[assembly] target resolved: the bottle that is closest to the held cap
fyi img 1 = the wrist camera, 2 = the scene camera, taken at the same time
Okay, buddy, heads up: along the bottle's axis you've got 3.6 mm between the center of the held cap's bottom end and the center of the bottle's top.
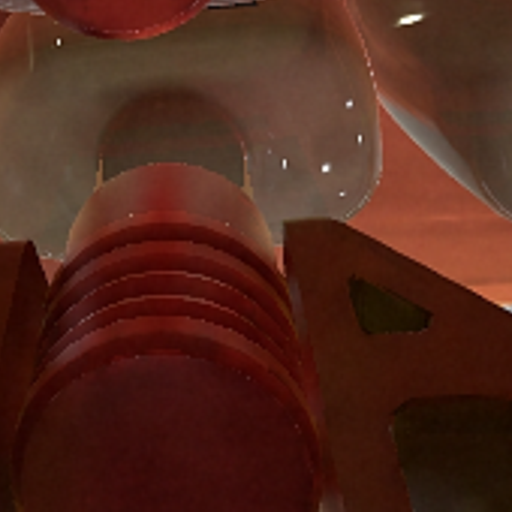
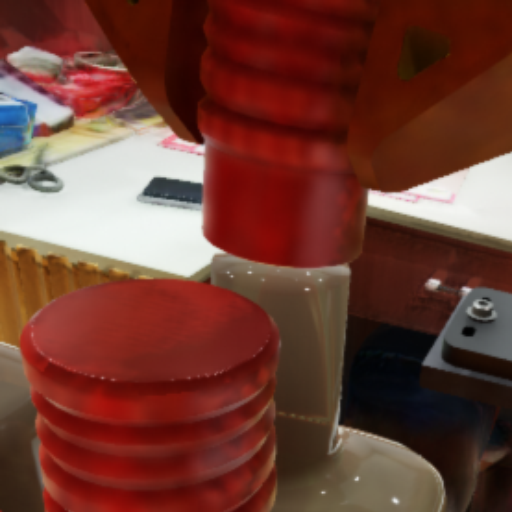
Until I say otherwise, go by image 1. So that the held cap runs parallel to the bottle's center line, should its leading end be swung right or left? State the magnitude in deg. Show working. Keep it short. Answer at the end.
Leading end at (170, 258)
30 mm back along its center line: (166, 432)
If it were straight, that would be at (168, 400)
The difference has a component of 1.0 px left
At about 13.27 px/mm, that's 1.0 / 13.27 = 0.1 mm
Its rear end leans asin(0.1 / 30) = 0° that way
So: 0°

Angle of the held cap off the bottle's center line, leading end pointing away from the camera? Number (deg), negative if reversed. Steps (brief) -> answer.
If it were straight, the held cap would be seen about 20° from end-on
It's seen about 25° from end-on
Its rear end leans 25 - 20 = 5° away from the camera, so its leading end points toward the camera
So: -5

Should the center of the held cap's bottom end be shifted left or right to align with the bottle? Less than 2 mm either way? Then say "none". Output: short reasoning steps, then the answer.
Leading end at (170, 258), bottle at (172, 247)
Gap along the axis ≈ 3.6 mm
Pushed straight on, it lands at (170, 245)
Its miss has a component of 2.0 px left
Scale that way ≈ 9.72 px/mm
Offset = 2.0 / 9.72 = 0.2 mm
So: none
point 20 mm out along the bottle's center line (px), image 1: (171, 327)
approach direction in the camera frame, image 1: [0.05, -0.12, 0.99]
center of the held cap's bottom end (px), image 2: (284, 243)
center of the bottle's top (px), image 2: (282, 265)
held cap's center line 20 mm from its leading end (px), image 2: (296, 96)
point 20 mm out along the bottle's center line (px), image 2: (287, 125)
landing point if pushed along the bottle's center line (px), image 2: (283, 266)
